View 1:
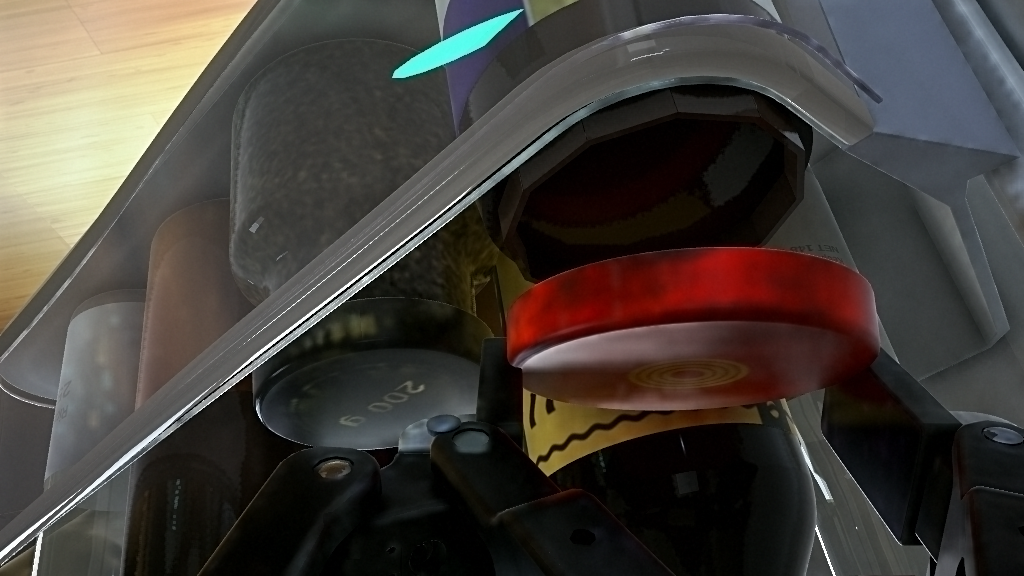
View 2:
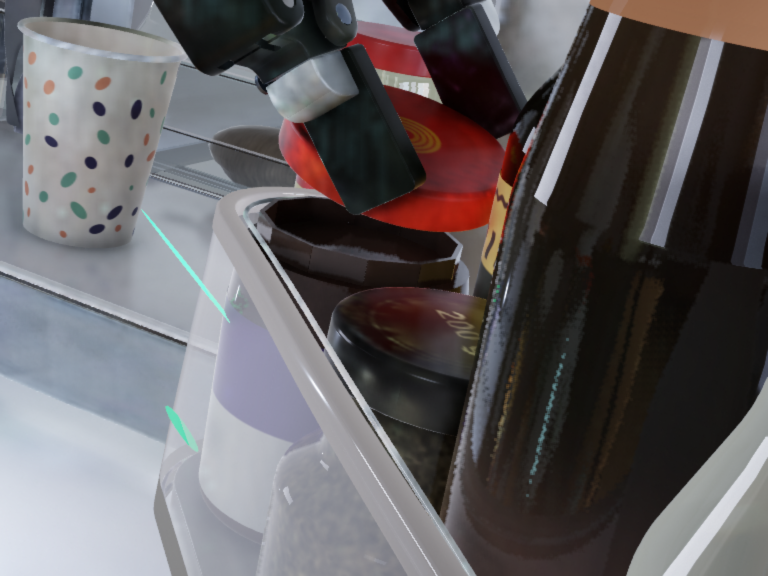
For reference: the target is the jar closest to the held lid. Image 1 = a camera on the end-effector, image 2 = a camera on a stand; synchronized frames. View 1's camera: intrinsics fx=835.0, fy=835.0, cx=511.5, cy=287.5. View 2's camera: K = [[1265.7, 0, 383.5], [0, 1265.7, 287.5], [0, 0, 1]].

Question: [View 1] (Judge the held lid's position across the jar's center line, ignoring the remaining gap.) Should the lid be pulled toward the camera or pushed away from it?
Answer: pulled
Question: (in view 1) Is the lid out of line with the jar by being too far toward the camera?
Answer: No
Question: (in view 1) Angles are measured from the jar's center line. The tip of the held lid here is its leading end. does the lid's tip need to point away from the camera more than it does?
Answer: yes
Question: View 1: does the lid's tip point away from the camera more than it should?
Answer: no
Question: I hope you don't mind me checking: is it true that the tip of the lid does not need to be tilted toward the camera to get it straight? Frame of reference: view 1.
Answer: Yes
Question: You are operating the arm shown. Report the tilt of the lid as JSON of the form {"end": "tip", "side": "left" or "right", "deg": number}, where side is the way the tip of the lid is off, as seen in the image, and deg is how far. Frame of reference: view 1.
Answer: {"end": "tip", "side": "right", "deg": 12}
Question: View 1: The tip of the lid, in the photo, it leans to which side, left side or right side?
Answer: right
